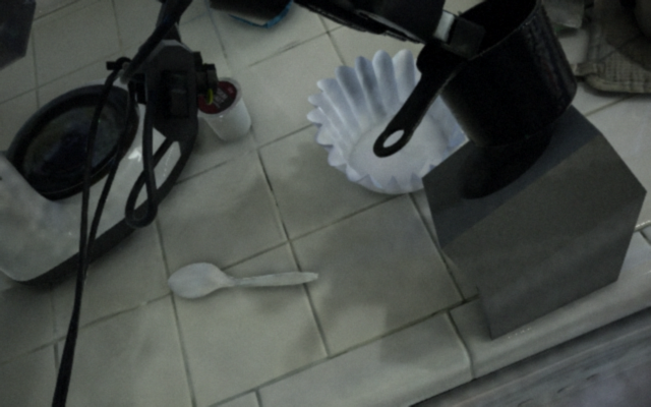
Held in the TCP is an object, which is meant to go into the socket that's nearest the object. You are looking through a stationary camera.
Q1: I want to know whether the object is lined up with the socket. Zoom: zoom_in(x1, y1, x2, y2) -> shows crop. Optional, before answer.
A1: zoom_in(311, 0, 651, 340)
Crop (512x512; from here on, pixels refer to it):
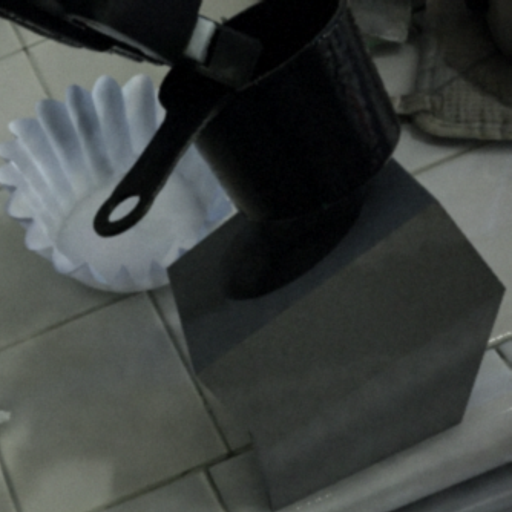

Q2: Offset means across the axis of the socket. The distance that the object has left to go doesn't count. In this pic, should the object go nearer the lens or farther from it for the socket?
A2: Farther

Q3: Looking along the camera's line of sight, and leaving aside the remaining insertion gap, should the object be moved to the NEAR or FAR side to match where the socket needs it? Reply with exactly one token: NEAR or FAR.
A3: FAR

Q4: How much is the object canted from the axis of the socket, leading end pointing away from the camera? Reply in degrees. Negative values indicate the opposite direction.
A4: +4

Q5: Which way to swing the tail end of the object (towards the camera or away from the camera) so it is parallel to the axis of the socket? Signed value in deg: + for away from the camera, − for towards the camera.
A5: +4
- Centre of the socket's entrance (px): (286, 234)
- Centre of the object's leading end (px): (316, 168)
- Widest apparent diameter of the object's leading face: 180 px
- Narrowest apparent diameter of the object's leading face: 79 px
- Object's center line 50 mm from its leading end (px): (260, 66)
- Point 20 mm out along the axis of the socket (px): (258, 201)
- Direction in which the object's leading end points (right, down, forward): [0.56, 0.72, 0.42]
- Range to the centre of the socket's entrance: 41.8 cm
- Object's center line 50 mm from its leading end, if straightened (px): (241, 77)
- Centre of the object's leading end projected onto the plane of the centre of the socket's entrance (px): (341, 198)
